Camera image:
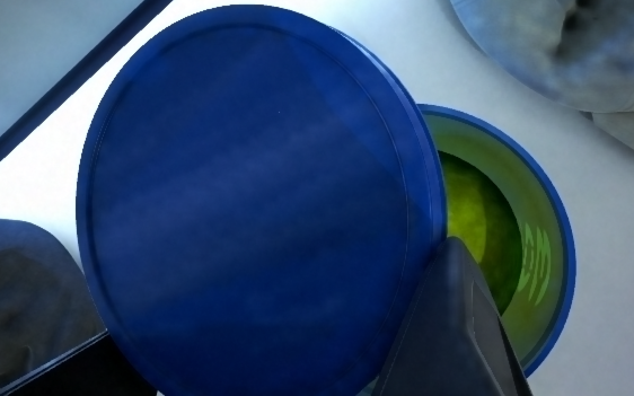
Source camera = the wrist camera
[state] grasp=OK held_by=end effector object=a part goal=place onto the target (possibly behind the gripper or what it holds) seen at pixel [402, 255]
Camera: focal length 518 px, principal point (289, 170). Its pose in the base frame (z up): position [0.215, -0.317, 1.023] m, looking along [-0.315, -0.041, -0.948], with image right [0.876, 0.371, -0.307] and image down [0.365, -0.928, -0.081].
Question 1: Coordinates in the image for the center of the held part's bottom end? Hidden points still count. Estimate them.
(249, 210)
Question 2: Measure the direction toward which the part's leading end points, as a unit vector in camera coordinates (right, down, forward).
[0.46, 0.00, 0.89]
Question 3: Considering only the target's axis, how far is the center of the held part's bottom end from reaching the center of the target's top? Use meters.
Hard to tell when looking along the axis: roughly 0.026 to 0.040 m. A side view would help.
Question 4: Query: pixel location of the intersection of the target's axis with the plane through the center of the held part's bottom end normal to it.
(385, 268)
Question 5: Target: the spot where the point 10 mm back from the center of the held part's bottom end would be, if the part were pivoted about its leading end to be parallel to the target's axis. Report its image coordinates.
(228, 210)
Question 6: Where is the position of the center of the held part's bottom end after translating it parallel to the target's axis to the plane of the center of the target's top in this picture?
(294, 211)
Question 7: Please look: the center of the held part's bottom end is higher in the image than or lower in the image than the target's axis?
higher
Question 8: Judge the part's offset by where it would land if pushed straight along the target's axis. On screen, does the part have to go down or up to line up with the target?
Down
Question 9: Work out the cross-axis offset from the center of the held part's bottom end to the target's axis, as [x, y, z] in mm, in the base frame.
[29.5, 0.8, 0.0]
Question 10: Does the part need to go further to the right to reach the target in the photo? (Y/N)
Y
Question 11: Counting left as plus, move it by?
-27 mm
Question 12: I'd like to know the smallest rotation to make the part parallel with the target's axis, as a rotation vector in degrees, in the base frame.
[-8, 7, 0]
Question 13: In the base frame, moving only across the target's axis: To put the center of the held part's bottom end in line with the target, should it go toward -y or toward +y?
+y
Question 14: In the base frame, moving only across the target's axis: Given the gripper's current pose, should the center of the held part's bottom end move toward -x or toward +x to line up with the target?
+x
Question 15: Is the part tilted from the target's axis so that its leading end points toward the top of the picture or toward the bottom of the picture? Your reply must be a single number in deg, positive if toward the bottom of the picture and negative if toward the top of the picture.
-4
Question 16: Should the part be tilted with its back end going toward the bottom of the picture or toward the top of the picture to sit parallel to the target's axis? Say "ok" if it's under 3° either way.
up
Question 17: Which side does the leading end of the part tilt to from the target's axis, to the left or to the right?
right
